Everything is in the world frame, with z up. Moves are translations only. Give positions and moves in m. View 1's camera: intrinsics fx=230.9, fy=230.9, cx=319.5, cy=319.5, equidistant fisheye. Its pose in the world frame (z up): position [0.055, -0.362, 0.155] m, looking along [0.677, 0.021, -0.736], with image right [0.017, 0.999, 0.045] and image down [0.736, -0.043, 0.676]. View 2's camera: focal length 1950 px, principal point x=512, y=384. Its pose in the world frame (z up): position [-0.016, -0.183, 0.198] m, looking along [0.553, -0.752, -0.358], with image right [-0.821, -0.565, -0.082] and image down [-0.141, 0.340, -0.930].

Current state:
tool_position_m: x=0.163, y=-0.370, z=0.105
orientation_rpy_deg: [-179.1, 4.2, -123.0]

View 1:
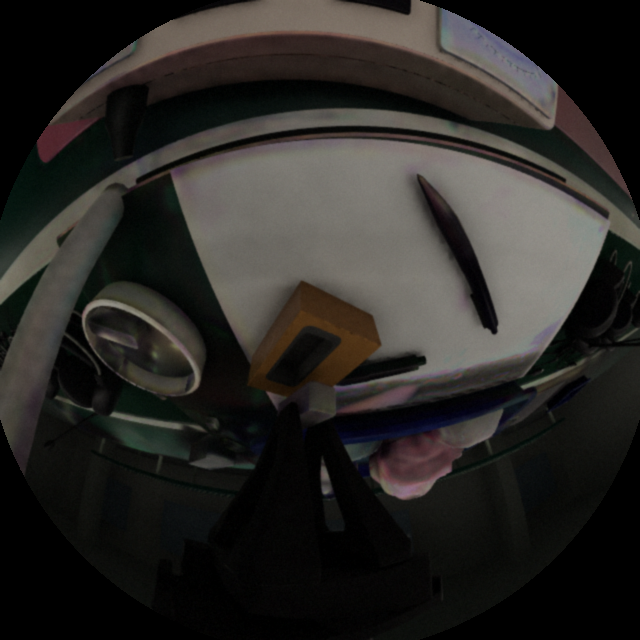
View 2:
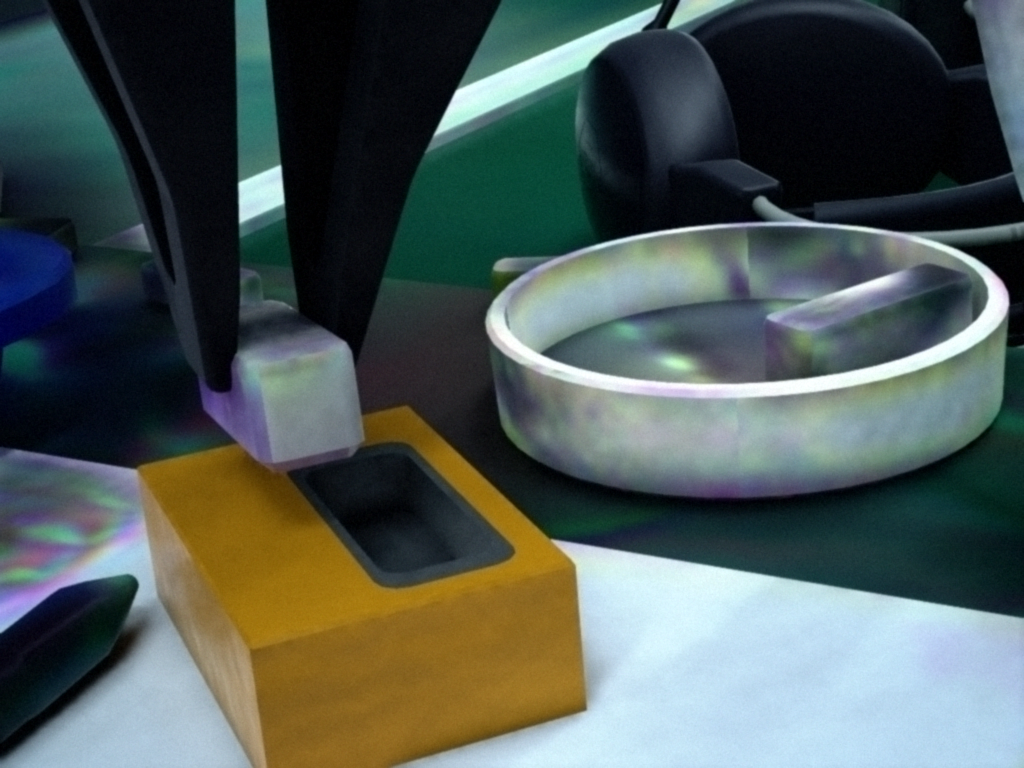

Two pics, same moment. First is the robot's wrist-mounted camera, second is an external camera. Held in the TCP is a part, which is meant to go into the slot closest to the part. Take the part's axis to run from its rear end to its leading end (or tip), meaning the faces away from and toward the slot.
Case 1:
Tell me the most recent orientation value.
[-179.1, 4.2, -123.0]
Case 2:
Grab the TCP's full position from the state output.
x=0.163, y=-0.370, z=0.105
